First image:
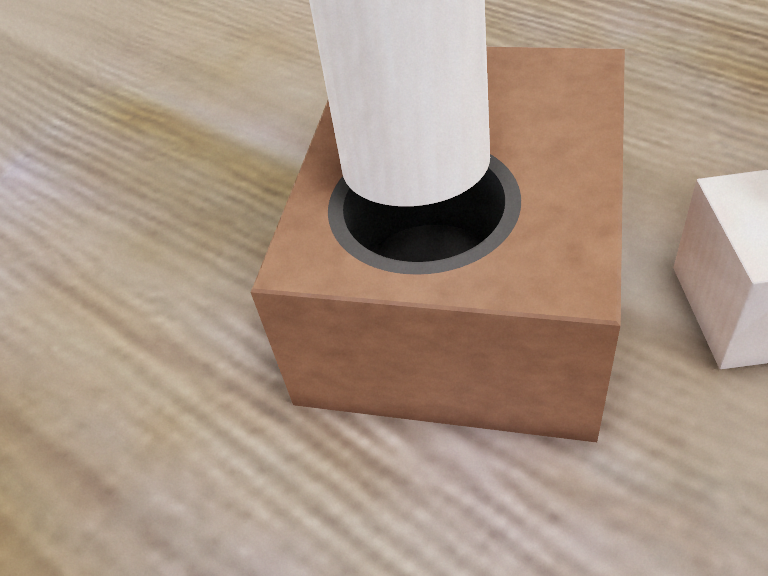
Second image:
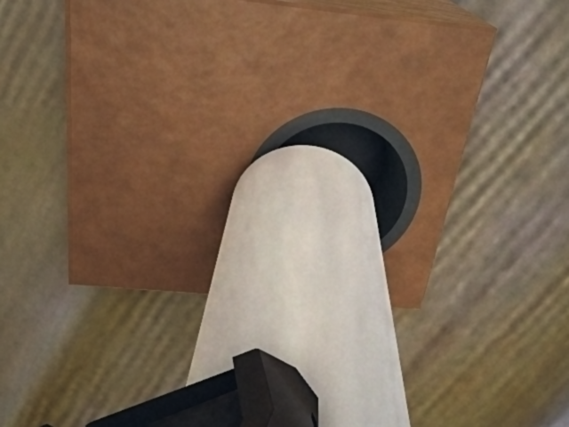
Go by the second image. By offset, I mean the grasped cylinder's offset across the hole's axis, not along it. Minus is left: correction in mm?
7.1 mm

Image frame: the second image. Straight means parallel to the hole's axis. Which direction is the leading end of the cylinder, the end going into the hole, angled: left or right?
right
